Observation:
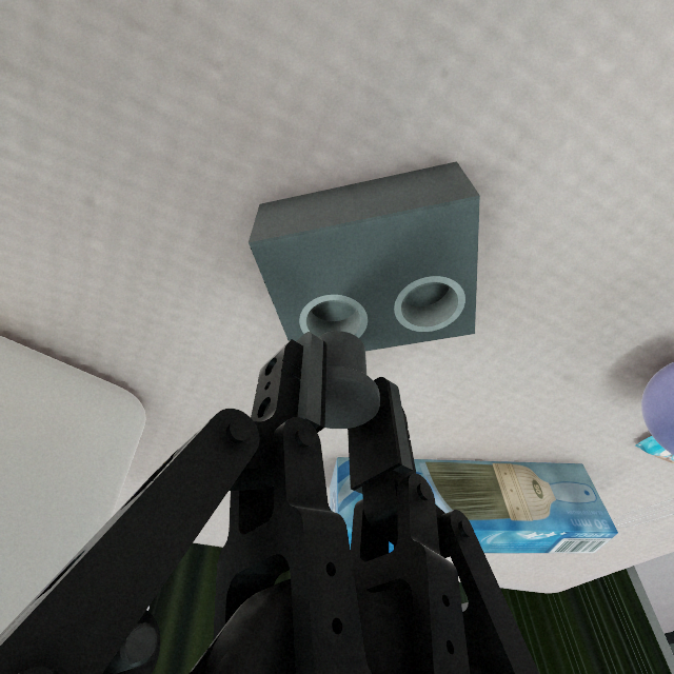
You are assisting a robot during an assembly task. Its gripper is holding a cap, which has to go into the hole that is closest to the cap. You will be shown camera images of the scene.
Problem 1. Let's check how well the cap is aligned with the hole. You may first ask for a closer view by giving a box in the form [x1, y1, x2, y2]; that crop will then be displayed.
[280, 290, 440, 450]
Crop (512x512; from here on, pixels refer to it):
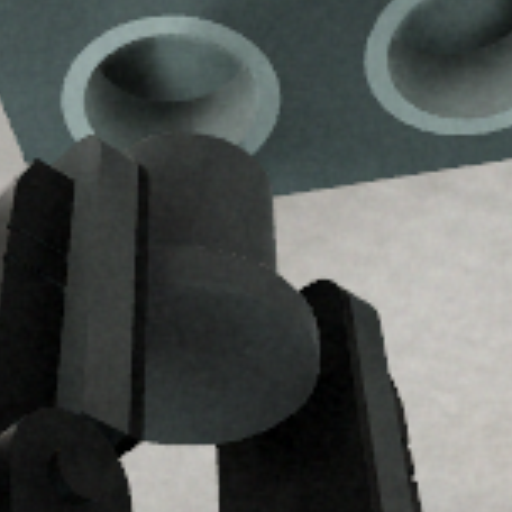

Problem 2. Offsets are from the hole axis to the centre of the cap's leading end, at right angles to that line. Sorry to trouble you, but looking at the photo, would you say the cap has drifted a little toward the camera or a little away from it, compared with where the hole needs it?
toward

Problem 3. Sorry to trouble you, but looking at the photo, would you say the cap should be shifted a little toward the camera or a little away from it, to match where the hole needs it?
away

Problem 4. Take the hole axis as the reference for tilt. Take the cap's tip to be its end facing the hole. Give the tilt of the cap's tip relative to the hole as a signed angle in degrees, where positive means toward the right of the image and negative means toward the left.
+3°

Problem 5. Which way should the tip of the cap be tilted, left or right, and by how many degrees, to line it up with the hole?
Left, 3 degrees
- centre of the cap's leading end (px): [186, 188]
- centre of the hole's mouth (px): [171, 103]
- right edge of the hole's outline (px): [258, 102]
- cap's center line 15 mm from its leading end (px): [182, 283]
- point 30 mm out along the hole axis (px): [173, 269]
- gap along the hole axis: 18.0 mm
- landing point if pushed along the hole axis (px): [184, 94]
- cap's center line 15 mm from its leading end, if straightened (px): [189, 279]
